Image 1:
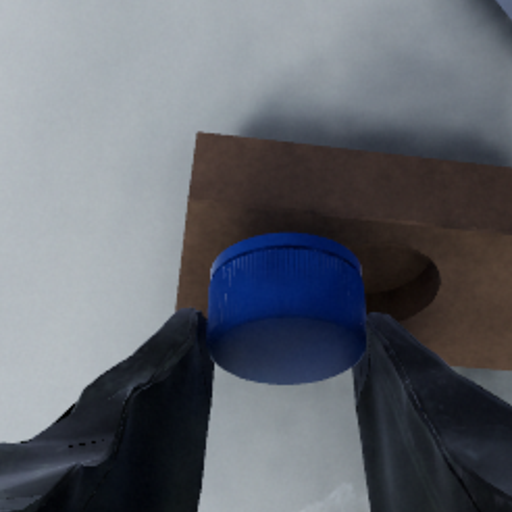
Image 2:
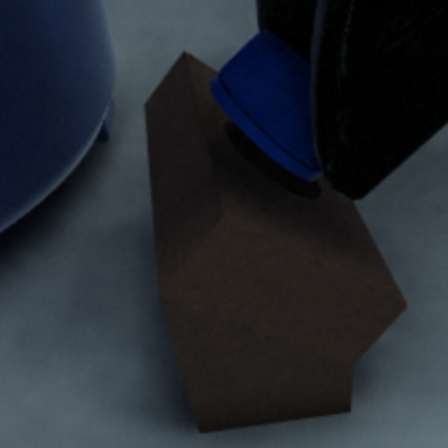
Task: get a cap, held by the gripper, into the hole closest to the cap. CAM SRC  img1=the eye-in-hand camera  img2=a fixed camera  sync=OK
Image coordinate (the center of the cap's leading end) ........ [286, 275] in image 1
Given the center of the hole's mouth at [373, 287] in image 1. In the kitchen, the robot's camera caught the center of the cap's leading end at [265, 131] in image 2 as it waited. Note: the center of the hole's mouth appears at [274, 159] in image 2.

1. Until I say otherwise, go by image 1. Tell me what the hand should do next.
Tilt the cap's back end 7 degrees closer to the camera, pivoting on its leading end. Shift the cap 17.9 mm right and 22.2 mm farther from the camera. Then push it straight in.
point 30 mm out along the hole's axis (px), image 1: [391, 417]
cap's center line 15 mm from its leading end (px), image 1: [287, 350]
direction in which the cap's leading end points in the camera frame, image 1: [-0.01, -0.70, 0.71]
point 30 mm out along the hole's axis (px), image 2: [347, 70]
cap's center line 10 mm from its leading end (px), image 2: [298, 97]
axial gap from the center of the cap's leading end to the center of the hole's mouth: 12.3 mm
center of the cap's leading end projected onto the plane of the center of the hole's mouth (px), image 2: [230, 173]
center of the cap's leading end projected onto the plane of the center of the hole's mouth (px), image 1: [285, 227]

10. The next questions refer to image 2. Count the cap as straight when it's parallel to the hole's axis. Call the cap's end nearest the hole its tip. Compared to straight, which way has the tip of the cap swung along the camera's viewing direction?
Toward the camera

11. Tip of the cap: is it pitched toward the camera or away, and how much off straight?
Toward, 4°
